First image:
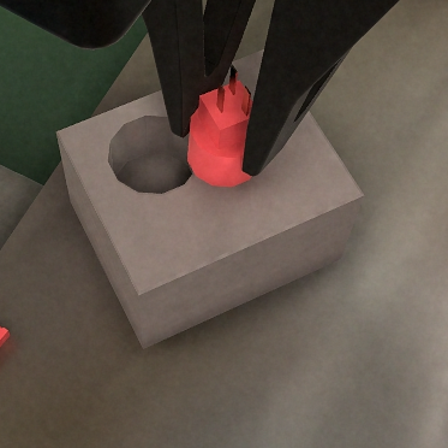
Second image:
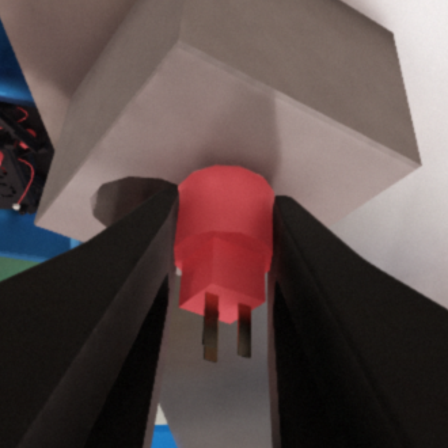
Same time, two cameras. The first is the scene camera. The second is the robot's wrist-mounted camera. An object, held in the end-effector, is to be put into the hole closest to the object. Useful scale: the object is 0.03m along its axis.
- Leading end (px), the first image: [223, 157]
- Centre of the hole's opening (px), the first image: [153, 153]
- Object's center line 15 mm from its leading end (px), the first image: [227, 121]
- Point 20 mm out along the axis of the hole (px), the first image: [152, 105]
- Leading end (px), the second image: [225, 192]
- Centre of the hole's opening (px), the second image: [147, 211]
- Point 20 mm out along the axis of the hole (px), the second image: [132, 311]
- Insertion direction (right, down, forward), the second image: [0.05, -0.75, 0.66]
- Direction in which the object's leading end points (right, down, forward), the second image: [0.03, -0.74, 0.67]
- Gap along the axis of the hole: 0.4 mm
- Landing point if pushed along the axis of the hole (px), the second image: [225, 190]
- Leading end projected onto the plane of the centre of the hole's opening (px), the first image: [223, 158]
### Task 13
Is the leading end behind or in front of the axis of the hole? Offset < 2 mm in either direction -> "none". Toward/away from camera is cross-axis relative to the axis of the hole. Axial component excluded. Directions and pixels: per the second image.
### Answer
In front
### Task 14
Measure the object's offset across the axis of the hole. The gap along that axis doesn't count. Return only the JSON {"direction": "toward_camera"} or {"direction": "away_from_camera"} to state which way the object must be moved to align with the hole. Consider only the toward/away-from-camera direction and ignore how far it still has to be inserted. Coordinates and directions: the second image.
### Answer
{"direction": "away_from_camera"}
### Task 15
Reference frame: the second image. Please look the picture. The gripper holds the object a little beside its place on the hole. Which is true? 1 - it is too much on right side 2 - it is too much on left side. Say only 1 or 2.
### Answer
1
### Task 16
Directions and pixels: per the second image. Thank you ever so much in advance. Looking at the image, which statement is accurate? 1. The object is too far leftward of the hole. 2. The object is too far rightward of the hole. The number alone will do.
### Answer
2
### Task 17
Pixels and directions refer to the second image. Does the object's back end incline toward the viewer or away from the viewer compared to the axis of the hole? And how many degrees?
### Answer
1° toward
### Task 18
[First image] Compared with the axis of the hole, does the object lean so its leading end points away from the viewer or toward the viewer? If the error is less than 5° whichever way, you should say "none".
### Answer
none
